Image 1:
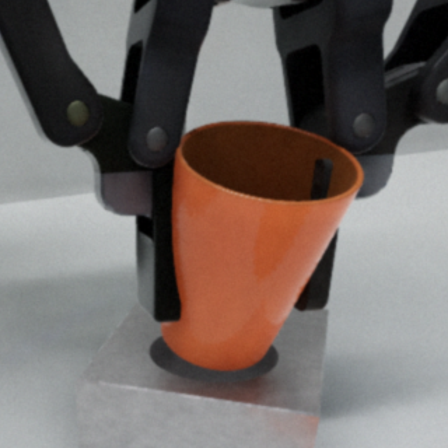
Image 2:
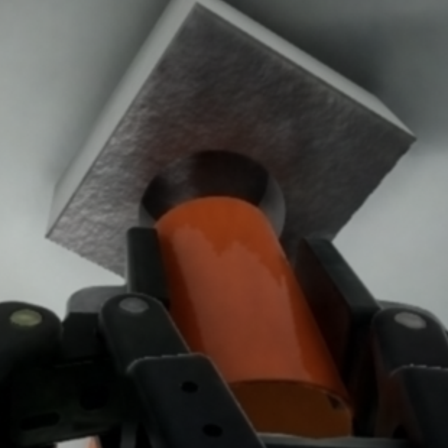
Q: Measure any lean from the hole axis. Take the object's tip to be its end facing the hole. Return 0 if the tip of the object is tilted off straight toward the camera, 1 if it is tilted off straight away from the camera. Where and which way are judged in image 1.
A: 1
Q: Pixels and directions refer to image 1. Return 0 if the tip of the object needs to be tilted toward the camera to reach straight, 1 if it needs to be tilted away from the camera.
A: 0
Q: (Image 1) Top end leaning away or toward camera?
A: toward
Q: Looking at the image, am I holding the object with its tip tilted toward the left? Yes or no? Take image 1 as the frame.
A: Yes
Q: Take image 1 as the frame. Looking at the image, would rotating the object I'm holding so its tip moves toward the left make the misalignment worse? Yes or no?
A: Yes
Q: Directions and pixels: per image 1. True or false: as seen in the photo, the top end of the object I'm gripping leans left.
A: False
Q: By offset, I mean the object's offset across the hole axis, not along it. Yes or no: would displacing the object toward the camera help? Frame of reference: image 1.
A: No
